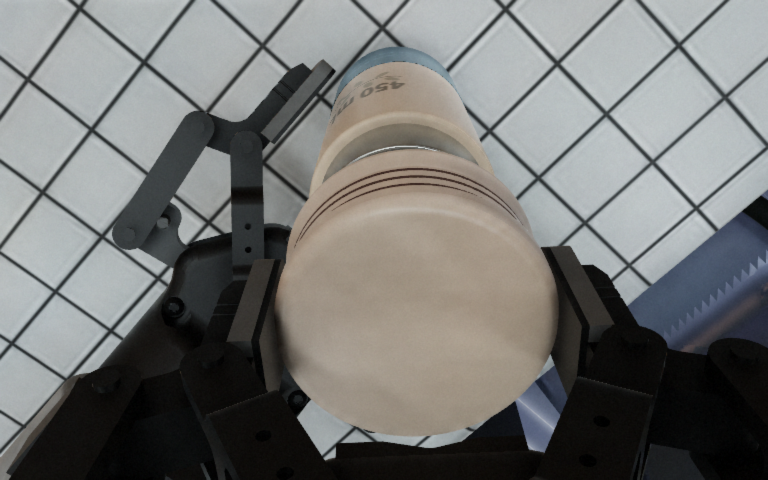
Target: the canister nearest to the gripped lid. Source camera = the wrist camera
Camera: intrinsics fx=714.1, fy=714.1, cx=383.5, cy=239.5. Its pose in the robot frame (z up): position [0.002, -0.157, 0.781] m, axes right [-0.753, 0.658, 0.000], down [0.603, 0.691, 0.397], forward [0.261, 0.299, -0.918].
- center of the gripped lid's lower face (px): [410, 265]
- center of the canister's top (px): [405, 234]
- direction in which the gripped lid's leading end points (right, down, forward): [-0.02, -0.45, 0.89]
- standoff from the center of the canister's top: 32 mm
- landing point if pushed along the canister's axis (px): [407, 220]
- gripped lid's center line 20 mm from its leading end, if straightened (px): [413, 302]
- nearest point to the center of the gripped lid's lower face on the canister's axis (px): [409, 281]

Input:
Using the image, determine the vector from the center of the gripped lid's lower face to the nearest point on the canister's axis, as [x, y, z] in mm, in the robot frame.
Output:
[3.3, 3.2, 0.0]

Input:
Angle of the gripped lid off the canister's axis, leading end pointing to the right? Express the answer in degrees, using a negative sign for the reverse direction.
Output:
-1

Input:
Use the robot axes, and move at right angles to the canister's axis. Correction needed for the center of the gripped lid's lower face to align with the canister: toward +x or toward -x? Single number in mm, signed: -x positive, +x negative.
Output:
-3

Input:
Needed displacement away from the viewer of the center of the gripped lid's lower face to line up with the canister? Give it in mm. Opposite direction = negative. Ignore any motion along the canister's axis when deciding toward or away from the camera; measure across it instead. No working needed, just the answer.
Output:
+5

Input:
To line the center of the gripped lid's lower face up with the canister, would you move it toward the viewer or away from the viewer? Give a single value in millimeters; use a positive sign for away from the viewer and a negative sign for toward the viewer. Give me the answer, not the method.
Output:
+5

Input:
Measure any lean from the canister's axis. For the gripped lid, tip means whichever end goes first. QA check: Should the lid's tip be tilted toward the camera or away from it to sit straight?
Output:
The tip should be tilted 3° away from the camera.

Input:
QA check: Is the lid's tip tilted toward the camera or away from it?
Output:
The tip is tilted 3° toward the camera.
